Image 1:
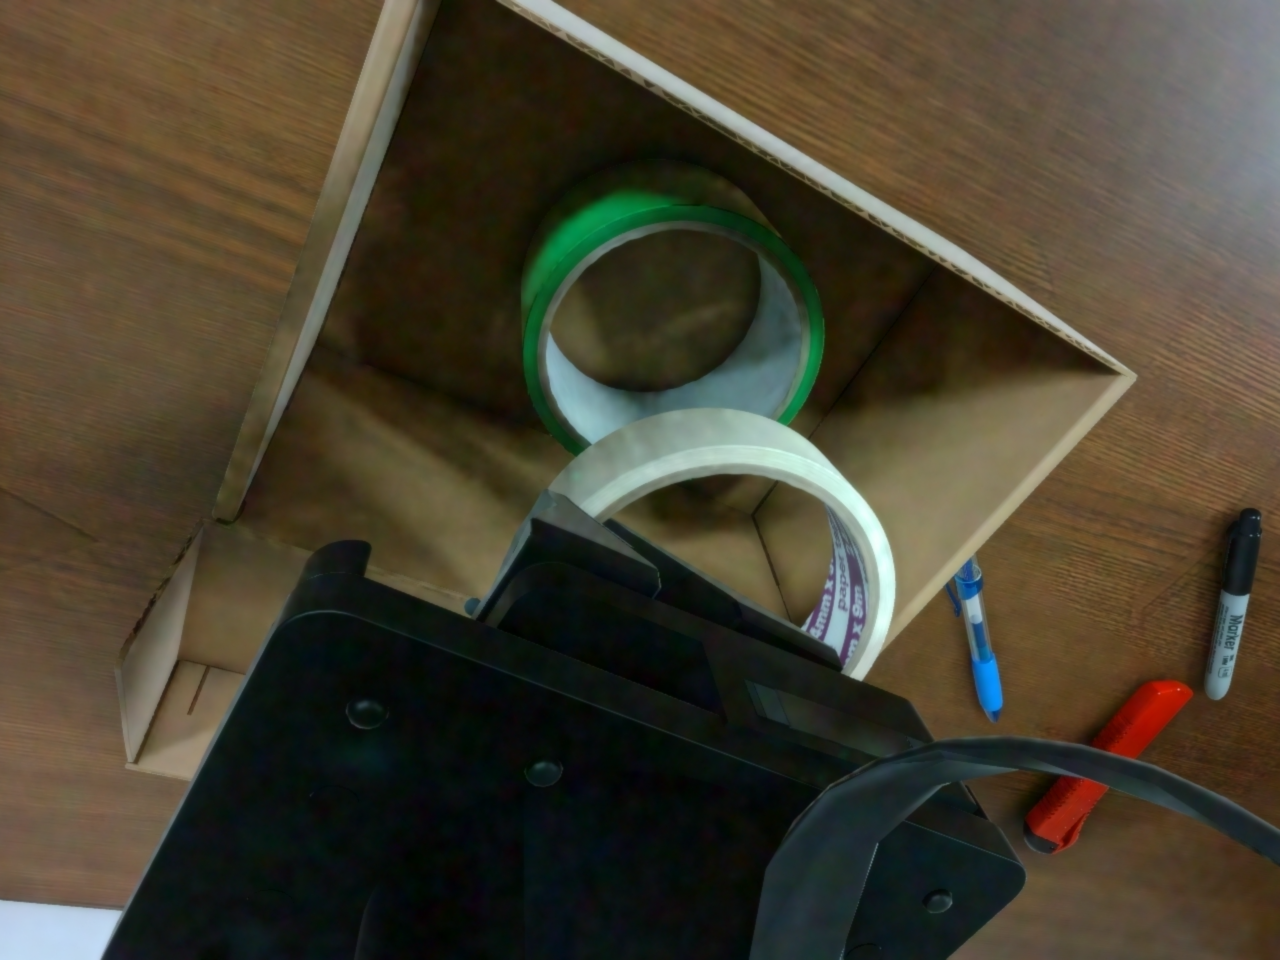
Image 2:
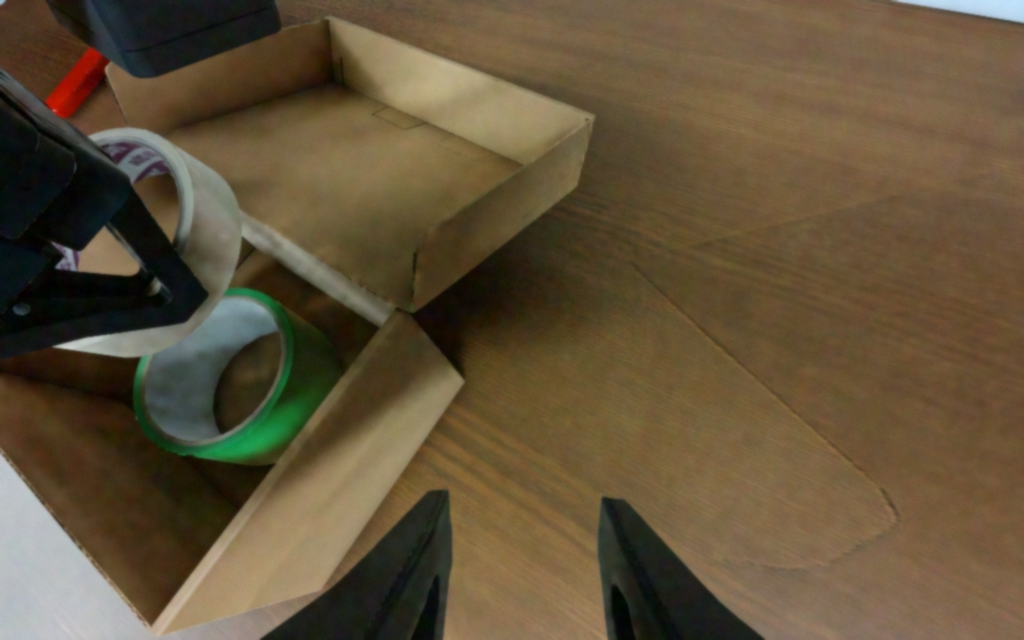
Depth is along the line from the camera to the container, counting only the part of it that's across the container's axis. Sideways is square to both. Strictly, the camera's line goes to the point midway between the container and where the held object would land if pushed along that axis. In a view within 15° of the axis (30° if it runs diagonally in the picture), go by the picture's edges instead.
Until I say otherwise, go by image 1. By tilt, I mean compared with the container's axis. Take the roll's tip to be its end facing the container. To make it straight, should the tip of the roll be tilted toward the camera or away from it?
The tip should be tilted 9° toward the camera.
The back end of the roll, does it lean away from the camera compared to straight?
No
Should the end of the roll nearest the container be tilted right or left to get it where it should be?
right
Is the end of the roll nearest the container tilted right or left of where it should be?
left
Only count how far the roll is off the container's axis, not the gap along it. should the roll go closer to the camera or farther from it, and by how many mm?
closer to the camera, 31.7 mm
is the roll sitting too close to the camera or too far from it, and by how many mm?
too far from the camera, 31.7 mm
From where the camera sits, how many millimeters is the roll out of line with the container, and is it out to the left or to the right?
7.6 mm, to the left
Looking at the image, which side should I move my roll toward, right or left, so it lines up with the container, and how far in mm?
Right, 7.6 mm
